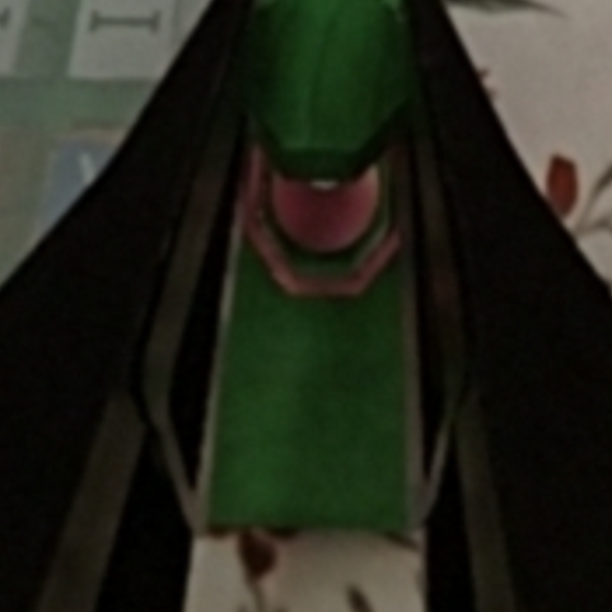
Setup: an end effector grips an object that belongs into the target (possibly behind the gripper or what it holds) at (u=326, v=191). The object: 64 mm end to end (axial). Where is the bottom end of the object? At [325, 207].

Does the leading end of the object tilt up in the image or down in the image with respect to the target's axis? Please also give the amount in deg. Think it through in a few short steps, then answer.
Leading end at [325, 207]
50 mm back along its center line: [325, 98]
If it were straight, that would be at [294, 257]
The difference has a component of 156.2 px up in the image
At about 8.98 px/mm, that's 156.2 / 8.98 = 17.4 mm
Its rear end leans asin(17.4 / 50) = 20° that way, so its leading end points down in the image
Answer: 20° down

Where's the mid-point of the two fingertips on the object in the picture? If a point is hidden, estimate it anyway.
[328, 7]

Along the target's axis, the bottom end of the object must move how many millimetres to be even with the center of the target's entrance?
Hard to tell from nearly end-on: about 5 to 22 mm. A side view would help.

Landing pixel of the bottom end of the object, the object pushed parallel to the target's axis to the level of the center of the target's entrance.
[328, 202]
